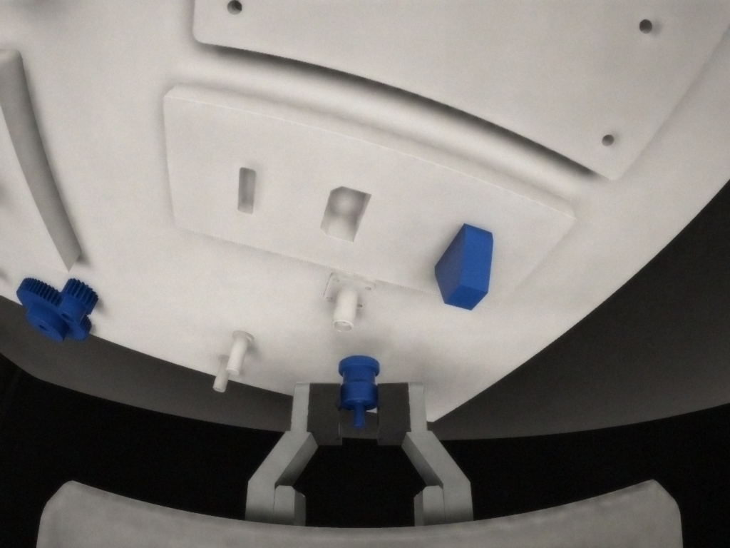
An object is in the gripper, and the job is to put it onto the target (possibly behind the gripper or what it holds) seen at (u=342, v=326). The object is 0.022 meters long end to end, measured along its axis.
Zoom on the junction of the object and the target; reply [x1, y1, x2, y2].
[280, 280, 450, 450]
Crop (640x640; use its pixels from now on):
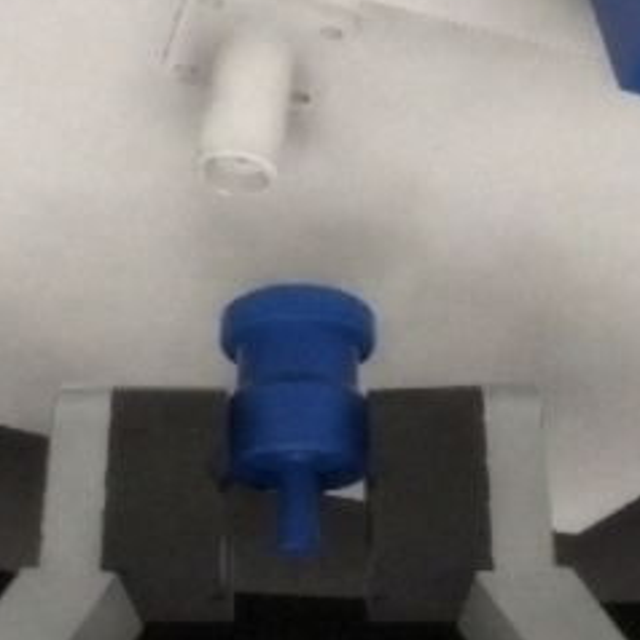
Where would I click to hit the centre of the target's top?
(235, 176)
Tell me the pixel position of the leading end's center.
(297, 316)
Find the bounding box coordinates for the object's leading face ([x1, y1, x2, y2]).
[220, 282, 374, 346]
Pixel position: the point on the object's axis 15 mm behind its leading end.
(297, 470)
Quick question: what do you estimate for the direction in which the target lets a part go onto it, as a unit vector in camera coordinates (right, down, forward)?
[0.11, -0.77, 0.62]
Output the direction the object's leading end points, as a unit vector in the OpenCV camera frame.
[0.00, -0.78, 0.62]
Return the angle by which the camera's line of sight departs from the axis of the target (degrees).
60
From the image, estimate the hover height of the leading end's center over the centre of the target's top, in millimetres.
14.1
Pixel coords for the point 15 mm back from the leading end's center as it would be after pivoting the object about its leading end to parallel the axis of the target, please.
(278, 468)
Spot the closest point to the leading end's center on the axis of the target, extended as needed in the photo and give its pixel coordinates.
(215, 306)
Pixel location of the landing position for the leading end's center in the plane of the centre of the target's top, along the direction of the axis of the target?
(314, 185)
